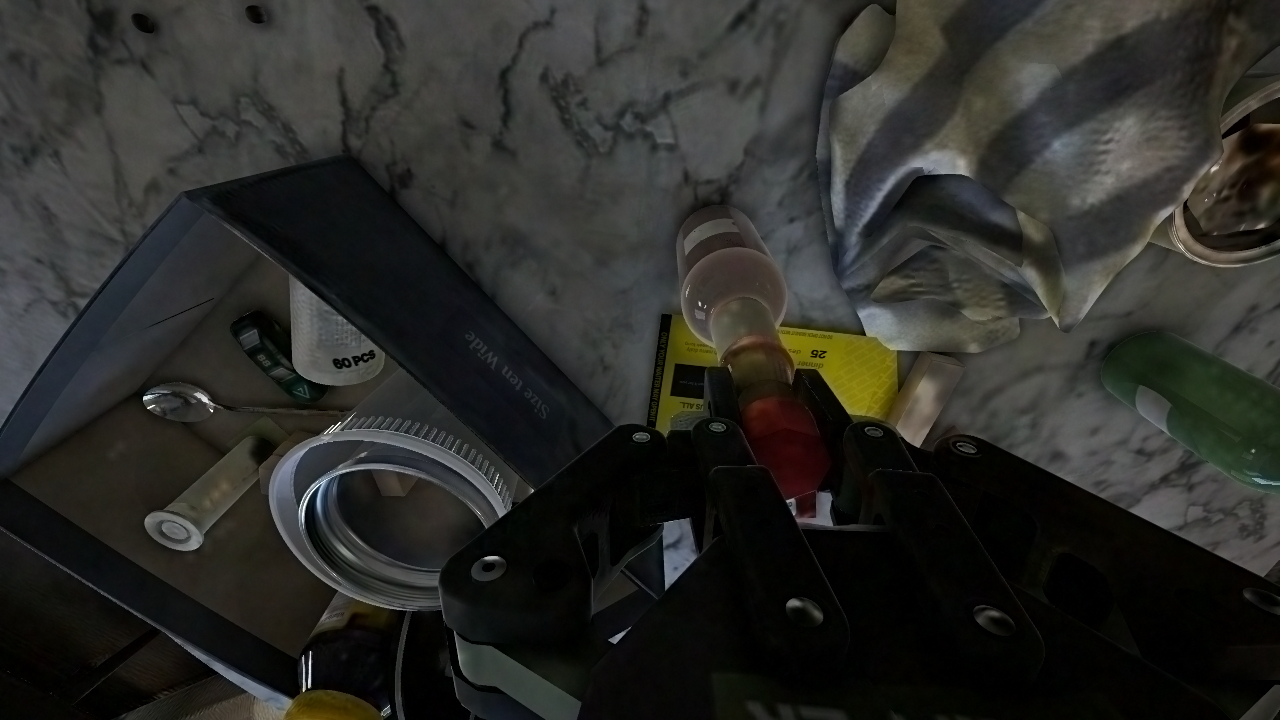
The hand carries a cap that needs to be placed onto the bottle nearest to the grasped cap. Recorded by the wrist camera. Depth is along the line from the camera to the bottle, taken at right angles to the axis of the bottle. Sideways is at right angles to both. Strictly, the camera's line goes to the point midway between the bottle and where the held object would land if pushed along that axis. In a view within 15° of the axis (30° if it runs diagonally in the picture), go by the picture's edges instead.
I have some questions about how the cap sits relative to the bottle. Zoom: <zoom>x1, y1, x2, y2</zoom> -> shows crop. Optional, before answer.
<zoom>650, 300, 850, 500</zoom>
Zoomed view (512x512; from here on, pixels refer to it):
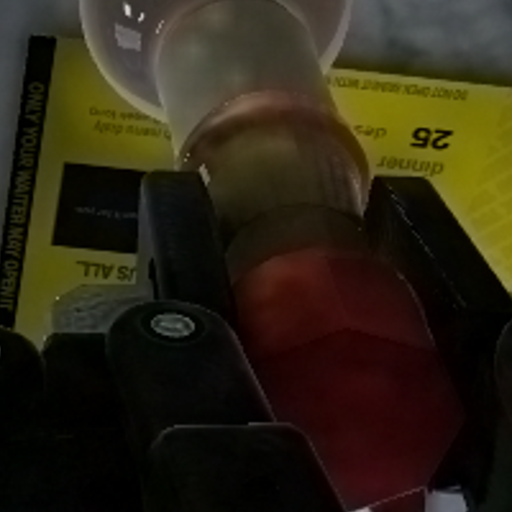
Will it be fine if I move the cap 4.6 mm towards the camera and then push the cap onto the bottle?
Not yet. That move goes the wrong way. Shift the cap 4.6 mm away from the camera. Then push it straight on.
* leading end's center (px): (315, 338)
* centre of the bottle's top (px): (296, 265)
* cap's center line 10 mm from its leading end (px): (333, 396)
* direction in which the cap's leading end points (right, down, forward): [0.04, -0.48, 0.88]
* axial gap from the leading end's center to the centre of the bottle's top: 20.6 mm
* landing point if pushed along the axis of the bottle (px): (284, 236)
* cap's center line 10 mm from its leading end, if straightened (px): (333, 397)
